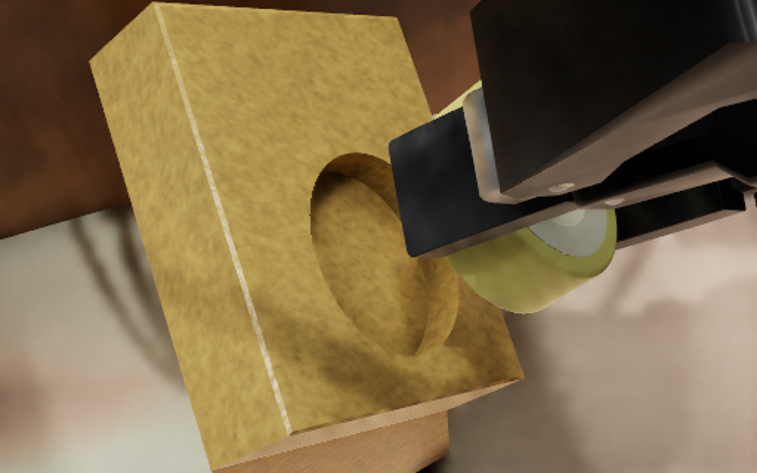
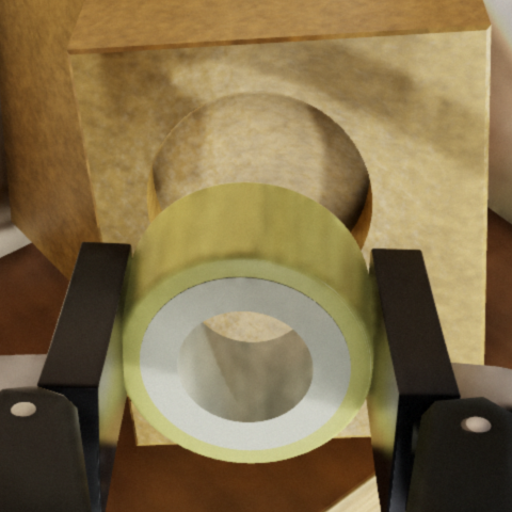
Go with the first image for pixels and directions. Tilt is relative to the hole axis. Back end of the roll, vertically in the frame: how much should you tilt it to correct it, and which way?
5°, down
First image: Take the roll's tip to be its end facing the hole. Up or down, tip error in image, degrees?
Down 5°
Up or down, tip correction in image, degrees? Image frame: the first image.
Up 5°
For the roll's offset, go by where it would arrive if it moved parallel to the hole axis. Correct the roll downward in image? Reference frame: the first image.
No
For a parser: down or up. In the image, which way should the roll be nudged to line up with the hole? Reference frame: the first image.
up
